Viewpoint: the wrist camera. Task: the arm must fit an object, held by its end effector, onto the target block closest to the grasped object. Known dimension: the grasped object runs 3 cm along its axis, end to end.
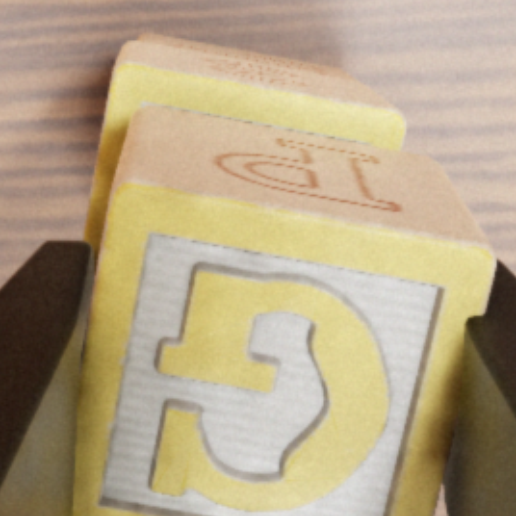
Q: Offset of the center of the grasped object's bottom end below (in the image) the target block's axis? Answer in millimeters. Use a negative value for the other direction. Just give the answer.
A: +3.6
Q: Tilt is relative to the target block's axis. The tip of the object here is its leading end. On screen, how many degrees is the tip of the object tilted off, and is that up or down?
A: 5°, up
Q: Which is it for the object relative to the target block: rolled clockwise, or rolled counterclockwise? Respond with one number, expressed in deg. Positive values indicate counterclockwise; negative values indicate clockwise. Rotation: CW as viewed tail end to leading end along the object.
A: 0
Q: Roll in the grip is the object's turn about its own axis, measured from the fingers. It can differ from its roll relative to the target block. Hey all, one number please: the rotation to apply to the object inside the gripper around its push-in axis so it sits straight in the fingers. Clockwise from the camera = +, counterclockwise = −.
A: -9°
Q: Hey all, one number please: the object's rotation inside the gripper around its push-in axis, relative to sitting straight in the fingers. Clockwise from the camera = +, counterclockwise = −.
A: 9°
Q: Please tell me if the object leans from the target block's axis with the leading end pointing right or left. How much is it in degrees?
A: 2° right
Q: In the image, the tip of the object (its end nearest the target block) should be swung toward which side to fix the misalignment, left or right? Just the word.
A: left
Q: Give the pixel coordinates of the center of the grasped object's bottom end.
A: [258, 276]
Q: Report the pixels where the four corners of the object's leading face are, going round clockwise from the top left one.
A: [134, 100], [443, 158], [376, 443], [82, 389]
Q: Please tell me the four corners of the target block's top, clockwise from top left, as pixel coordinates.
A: [113, 55], [413, 111], [351, 399], [61, 347]
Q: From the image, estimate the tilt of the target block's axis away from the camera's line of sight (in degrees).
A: 12
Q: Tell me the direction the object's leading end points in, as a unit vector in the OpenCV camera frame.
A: [0.03, -0.24, 0.97]
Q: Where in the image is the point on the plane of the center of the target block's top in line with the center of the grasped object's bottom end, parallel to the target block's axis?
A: [255, 265]
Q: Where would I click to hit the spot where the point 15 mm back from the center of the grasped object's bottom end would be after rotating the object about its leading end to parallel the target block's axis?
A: [269, 315]
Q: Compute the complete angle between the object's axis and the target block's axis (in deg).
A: 5
